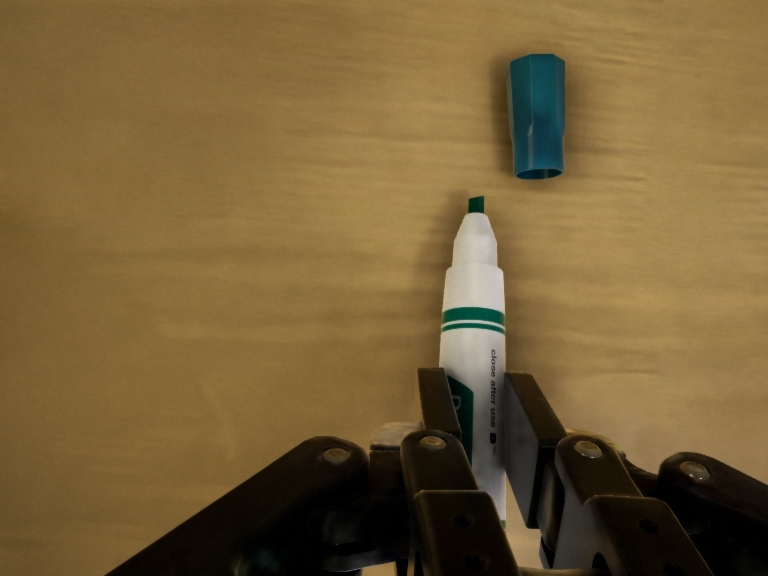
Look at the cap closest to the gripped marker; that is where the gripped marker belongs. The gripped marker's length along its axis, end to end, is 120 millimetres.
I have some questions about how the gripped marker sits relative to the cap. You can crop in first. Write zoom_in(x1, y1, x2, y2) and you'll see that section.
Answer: zoom_in(330, 60, 570, 300)
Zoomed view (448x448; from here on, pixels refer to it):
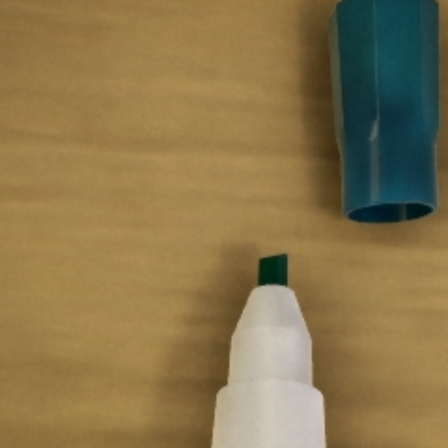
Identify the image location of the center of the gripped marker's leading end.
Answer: [276, 250]
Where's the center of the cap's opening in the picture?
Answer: [390, 212]
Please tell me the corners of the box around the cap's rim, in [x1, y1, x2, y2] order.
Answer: [348, 202, 432, 222]
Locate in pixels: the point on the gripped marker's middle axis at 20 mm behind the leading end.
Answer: [272, 371]
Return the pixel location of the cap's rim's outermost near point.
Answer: [391, 202]
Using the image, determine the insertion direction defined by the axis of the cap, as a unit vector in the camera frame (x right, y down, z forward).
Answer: [-0.02, -1.00, 0.07]
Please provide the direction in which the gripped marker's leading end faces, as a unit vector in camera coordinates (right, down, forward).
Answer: [0.07, -0.95, 0.31]
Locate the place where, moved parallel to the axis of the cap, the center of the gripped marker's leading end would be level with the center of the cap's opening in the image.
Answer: [274, 213]
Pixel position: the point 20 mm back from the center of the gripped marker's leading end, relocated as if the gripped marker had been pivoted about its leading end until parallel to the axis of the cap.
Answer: [279, 378]
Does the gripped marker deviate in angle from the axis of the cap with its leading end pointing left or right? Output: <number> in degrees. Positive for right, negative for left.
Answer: 2
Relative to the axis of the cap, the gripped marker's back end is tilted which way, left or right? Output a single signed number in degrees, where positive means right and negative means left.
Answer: -2
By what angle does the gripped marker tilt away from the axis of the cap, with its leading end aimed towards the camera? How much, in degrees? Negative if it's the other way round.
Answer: -15
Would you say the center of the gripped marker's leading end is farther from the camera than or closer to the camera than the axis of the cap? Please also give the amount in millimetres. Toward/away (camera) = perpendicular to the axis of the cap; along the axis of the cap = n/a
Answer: 5 mm closer
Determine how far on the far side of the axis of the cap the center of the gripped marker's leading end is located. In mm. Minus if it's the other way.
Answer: -5
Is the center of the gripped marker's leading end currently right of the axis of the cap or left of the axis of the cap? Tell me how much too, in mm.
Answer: 18 mm left
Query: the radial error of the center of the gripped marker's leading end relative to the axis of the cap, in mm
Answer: 18
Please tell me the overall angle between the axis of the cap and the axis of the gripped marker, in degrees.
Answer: 15
